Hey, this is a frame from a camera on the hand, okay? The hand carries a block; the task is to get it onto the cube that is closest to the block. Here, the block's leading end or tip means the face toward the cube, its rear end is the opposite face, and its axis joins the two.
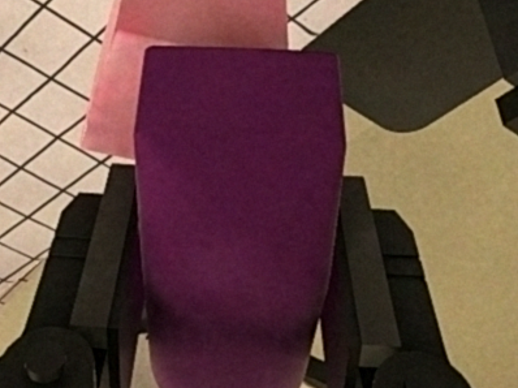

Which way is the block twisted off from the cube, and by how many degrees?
Counterclockwise, 15°

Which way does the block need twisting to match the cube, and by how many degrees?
Clockwise, 15°

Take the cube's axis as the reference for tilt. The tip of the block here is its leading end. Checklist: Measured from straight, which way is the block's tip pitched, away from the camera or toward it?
The tip is pitched 4° toward the camera.

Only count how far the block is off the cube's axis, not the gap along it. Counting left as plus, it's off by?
-11.0 mm
